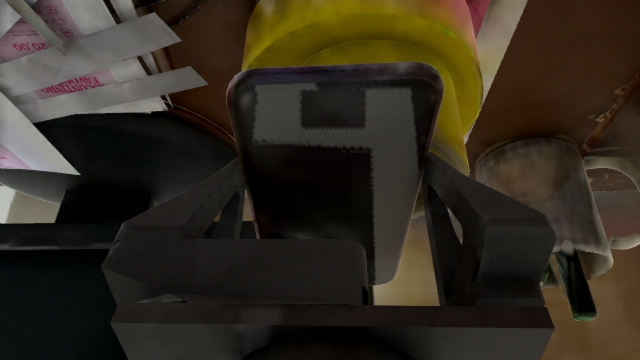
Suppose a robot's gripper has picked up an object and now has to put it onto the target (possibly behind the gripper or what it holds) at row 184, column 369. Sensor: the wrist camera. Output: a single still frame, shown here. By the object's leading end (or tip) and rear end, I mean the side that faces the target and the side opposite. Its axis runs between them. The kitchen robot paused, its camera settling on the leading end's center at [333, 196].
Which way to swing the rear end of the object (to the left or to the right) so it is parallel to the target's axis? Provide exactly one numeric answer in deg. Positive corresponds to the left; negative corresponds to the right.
+1
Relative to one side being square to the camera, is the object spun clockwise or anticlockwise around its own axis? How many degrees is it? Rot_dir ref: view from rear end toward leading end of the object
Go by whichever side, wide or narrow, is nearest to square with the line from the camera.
0°
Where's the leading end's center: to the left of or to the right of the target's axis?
left
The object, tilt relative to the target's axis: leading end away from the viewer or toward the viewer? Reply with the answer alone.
away
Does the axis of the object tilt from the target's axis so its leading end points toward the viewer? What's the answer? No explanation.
no
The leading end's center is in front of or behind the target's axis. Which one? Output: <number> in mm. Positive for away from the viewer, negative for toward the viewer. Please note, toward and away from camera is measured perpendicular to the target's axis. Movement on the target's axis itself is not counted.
-6.0
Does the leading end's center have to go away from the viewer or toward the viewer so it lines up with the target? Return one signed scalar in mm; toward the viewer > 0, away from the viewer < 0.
-6.0
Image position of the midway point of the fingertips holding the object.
[332, 166]
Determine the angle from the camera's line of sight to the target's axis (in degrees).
59
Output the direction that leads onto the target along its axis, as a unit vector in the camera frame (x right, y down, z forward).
[0.02, -0.86, 0.52]
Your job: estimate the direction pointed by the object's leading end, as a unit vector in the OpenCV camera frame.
[0.02, -0.78, 0.62]
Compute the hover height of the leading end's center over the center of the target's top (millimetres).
10.1
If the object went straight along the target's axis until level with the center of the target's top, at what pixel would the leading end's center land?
[333, 178]
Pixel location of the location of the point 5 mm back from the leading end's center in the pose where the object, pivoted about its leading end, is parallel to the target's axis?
[333, 206]
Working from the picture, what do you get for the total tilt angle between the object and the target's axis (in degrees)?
7
